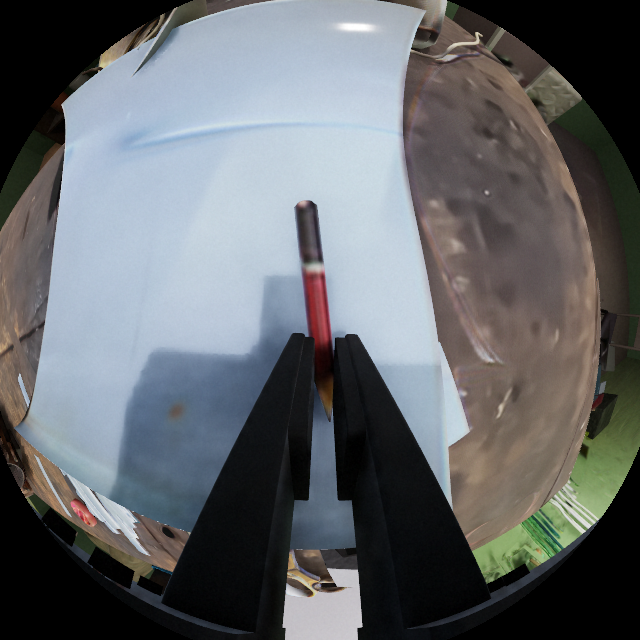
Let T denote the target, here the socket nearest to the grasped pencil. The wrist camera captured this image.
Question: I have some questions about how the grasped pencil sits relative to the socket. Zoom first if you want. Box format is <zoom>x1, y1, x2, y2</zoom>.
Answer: <zoom>190, 300, 470, 580</zoom>
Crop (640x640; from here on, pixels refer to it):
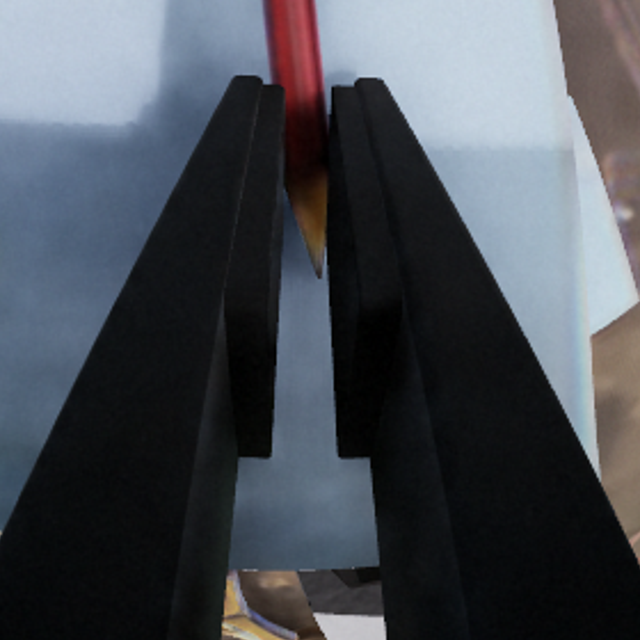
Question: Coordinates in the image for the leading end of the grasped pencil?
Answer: (319, 278)
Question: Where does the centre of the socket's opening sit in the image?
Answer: (363, 564)
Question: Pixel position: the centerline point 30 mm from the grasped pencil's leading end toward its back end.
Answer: (297, 83)
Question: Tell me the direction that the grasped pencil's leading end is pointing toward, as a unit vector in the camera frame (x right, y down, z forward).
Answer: [0.11, 0.99, 0.10]
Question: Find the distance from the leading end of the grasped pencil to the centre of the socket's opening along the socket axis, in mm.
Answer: 78.2 mm
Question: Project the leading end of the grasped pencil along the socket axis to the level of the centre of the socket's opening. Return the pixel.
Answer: (389, 550)
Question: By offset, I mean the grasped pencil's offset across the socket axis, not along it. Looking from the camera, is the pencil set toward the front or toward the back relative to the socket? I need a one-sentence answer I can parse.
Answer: It is set toward the back.
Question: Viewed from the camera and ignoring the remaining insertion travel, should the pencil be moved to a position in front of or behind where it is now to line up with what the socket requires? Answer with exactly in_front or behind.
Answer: in_front
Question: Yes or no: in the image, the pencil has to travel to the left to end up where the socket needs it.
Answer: Yes
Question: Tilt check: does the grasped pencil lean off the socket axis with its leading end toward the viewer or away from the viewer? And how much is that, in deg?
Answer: Away, 2.5°
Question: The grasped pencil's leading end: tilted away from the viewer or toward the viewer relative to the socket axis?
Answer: Away
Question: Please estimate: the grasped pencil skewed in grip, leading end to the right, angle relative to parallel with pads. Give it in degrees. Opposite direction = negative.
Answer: 7.5
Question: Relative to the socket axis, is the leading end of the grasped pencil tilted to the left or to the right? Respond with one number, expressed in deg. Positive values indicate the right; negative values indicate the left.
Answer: -5.9
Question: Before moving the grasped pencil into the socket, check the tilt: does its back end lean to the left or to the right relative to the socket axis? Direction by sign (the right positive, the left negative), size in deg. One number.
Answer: 5.9
